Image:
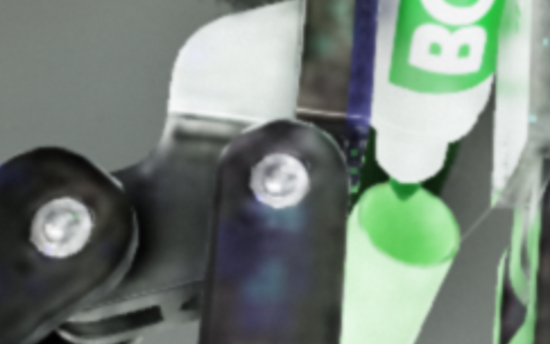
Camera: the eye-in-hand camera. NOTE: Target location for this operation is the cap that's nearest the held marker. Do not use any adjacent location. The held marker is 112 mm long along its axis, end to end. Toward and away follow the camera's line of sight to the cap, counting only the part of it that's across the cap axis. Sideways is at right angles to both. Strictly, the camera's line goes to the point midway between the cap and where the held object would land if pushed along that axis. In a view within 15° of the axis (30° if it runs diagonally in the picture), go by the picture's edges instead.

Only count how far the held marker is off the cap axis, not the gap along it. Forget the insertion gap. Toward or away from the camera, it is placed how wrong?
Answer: Too far away from the camera

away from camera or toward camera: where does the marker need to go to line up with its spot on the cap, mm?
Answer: toward camera, 1.1 mm

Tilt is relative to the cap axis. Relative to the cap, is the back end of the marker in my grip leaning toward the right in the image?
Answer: No

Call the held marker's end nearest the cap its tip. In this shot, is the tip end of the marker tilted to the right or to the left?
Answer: It's tilted to the right.

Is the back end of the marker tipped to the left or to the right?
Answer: left

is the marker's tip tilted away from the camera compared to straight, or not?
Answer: yes

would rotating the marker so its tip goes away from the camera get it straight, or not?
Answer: no

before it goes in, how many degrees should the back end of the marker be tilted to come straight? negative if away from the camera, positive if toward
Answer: -8°

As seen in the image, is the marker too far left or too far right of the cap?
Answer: Too far left
